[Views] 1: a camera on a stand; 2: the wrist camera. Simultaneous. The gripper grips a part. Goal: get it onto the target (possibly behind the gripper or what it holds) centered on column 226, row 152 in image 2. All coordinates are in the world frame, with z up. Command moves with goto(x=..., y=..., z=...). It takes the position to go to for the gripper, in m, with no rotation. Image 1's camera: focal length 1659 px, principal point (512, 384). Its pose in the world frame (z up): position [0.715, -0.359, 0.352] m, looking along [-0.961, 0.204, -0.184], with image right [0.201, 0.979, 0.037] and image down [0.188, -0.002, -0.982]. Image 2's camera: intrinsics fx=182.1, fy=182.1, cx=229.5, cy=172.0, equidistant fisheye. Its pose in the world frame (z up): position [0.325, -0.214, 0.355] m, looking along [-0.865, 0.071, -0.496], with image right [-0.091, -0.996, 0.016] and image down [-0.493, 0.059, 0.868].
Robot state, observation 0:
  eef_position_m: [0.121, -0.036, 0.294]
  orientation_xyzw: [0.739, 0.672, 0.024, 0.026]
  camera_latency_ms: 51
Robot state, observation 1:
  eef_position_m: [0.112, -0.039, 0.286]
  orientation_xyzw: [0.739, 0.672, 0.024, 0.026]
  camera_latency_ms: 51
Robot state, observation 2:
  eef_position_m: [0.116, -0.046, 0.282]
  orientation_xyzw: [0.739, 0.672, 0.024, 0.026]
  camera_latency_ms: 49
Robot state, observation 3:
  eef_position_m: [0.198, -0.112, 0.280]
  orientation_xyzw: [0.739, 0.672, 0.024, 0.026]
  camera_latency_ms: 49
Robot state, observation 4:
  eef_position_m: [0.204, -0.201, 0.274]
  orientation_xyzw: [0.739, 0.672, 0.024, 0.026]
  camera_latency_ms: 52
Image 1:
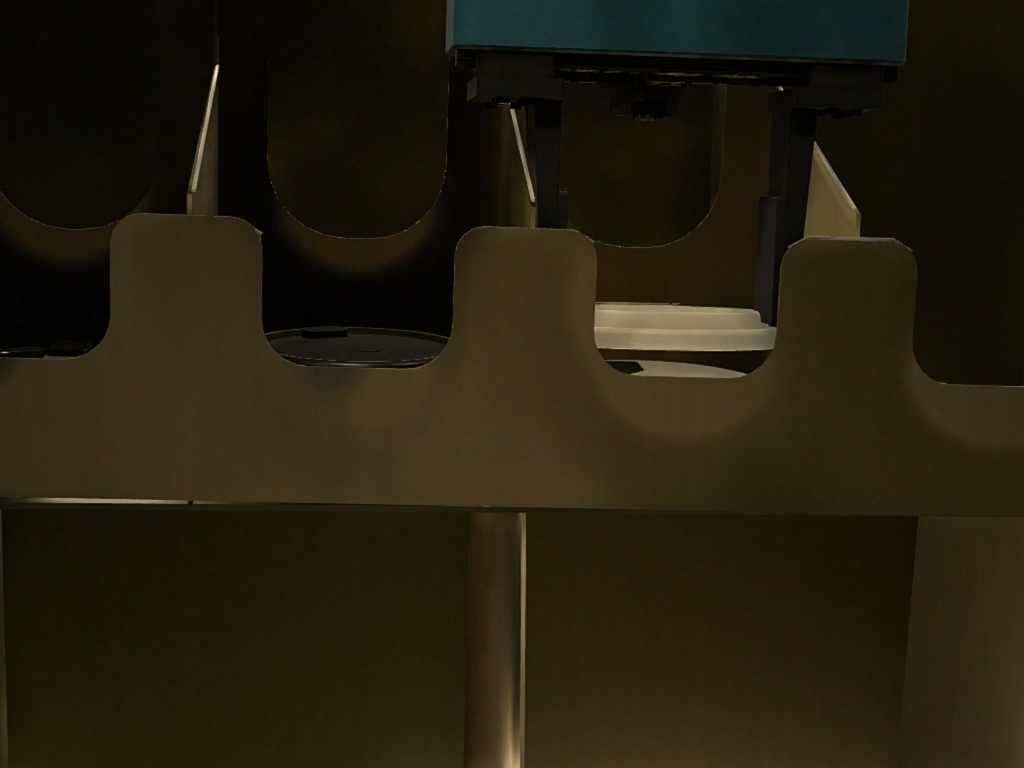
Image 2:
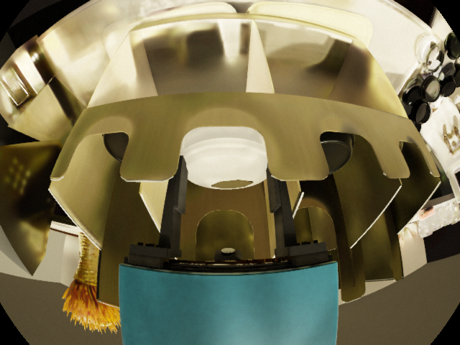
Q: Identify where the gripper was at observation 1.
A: [0.112, -0.039, 0.286]
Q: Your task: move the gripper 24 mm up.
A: goto(x=0.204, y=-0.201, z=0.298)
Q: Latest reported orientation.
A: [0.739, 0.672, 0.024, 0.026]
